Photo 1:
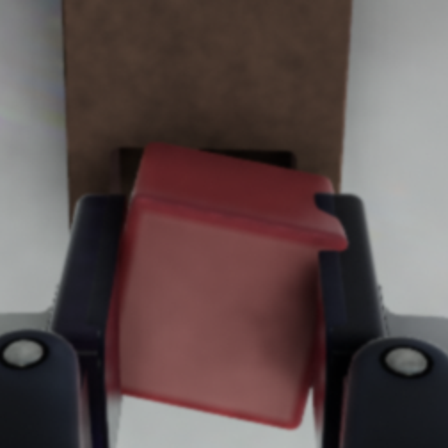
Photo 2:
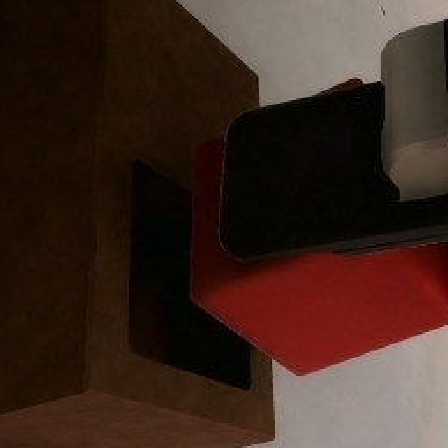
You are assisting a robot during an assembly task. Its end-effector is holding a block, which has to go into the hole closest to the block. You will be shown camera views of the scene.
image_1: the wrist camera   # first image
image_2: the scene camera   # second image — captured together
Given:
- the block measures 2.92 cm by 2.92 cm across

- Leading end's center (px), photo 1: (220, 242)
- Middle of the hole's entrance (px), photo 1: (201, 233)
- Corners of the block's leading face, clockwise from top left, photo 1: (147, 137), (332, 175), (289, 344), (112, 307)
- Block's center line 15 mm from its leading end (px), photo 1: (218, 278)
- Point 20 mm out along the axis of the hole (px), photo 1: (196, 291)
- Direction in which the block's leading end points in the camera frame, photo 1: [0.07, -0.28, 0.96]
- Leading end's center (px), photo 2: (244, 264)
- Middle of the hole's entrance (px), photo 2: (195, 280)
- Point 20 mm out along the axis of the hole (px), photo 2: (309, 247)
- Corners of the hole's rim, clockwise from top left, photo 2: (132, 156), (245, 227), (251, 392), (127, 351)
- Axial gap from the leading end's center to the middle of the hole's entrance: 7 mm
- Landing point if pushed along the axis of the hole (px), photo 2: (207, 275)
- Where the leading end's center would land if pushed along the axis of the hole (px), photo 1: (220, 224)
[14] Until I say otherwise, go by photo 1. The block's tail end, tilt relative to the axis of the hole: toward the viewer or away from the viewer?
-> Toward
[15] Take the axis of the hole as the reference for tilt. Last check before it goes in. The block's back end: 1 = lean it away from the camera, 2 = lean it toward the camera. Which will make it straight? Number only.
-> 1
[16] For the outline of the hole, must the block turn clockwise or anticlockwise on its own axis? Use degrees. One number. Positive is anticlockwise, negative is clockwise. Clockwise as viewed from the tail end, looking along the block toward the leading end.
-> +11
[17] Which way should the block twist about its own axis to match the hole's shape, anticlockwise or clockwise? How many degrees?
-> 11° anticlockwise
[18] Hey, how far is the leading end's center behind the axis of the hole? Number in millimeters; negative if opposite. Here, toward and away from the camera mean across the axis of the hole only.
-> -2
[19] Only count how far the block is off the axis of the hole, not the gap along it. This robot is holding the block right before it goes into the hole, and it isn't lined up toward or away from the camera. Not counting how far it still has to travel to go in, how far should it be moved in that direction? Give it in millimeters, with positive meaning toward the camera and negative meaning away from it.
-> -2 mm
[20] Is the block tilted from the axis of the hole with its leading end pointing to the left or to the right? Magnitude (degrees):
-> 0°
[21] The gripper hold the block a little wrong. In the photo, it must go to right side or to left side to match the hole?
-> Left side
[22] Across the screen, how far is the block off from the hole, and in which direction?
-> 3 mm to the right
